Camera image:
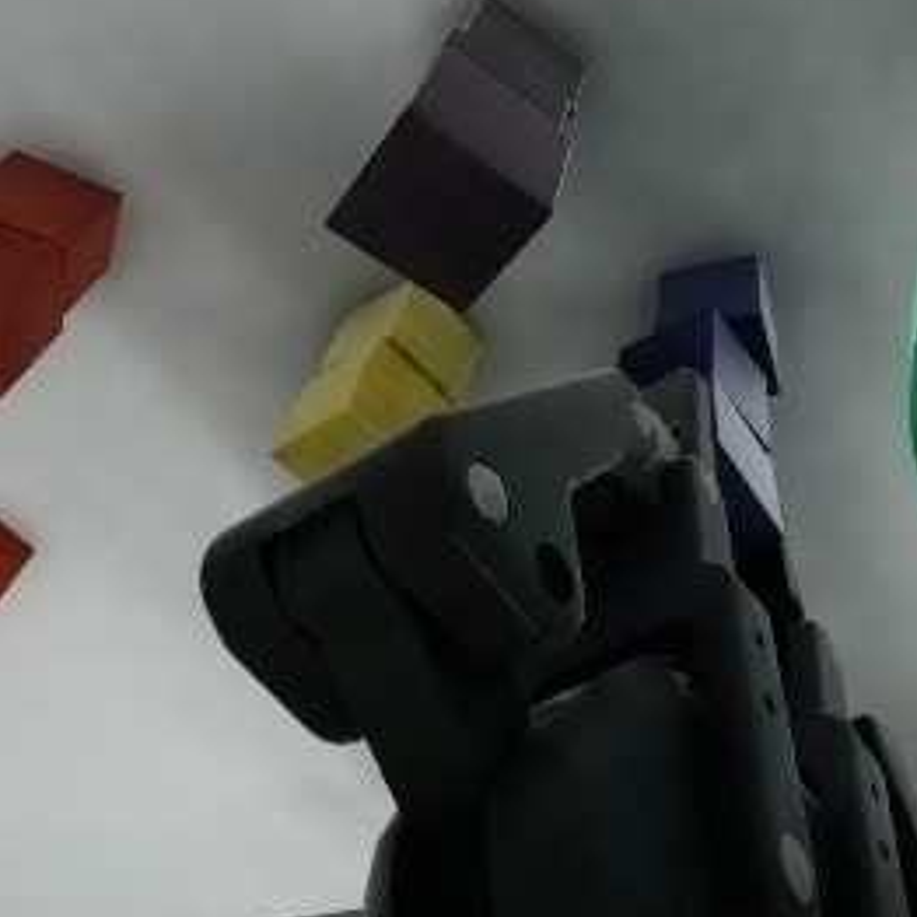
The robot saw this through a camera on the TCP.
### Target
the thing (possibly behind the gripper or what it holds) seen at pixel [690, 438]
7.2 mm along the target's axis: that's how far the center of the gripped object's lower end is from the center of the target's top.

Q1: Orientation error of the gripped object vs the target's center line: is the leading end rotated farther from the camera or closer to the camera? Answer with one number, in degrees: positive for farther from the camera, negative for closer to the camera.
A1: 11

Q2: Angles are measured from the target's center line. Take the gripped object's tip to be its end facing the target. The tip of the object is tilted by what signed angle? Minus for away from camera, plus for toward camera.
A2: -11°

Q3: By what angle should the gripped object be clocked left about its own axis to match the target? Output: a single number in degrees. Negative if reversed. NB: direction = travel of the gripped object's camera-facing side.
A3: 1

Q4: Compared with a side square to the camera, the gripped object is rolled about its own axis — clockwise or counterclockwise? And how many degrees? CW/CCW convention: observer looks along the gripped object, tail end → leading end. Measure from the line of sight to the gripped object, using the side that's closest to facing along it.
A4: 29° counterclockwise

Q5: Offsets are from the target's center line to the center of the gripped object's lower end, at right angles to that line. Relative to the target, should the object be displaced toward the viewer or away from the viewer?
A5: Away from the viewer

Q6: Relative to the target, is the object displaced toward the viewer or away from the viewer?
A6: Toward the viewer

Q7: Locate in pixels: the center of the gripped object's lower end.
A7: (688, 445)

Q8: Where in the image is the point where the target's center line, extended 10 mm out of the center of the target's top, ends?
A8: (689, 472)

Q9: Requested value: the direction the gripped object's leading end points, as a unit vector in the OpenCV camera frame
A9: [0.00, -0.44, 0.90]

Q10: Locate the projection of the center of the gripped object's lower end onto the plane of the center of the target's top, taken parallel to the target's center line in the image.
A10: (689, 422)
